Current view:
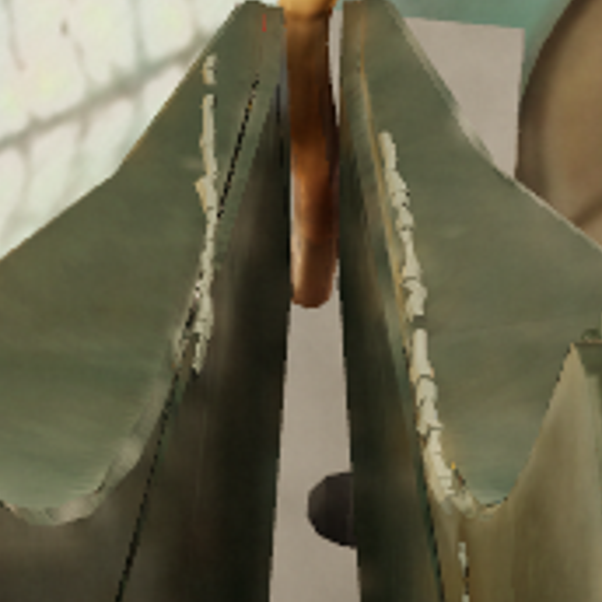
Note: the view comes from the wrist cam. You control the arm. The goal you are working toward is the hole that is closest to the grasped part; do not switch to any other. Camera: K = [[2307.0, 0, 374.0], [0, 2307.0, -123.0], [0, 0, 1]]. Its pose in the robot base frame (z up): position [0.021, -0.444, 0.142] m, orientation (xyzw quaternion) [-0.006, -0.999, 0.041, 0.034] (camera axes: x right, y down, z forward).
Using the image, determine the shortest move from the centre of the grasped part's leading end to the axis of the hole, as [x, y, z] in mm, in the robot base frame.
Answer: [-4.0, 2.1, 2.1]
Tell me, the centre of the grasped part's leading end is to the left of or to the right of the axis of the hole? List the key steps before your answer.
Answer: Leading end at [309, 291], hole at [355, 509]
Gap along the axis ≈ 23.1 mm
Pushed straight in, it lands at [303, 478]
Its miss has a component of 53.5 px to the left
Scale that way ≈ 12.79 px/mm
Offset = 53.5 / 12.79 = 4.2 mm
Final answer: Left
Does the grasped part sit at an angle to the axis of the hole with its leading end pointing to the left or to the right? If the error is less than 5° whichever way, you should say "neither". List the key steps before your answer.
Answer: Leading end at [309, 291]
20 mm back along its center line: [309, 95]
If it were straight, that would be at [315, 99]
The difference has a component of 5.8 px to the left
At about 15.07 px/mm, that's 5.8 / 15.07 = 0.4 mm
Its tail end leans asin(0.4 / 20) = 1° that way, so its leading end points to the right
Final answer: neither
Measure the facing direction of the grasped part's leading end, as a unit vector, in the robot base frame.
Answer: [-0.02, 0.71, -0.70]
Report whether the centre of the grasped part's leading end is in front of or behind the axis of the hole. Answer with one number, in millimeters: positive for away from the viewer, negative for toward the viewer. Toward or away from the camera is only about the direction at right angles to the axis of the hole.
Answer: 2.6
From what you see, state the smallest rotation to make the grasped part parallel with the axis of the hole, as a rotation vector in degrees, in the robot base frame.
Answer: [-1, -1, -1]
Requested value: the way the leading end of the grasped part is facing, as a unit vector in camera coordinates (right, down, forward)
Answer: [-0.02, 0.76, 0.64]
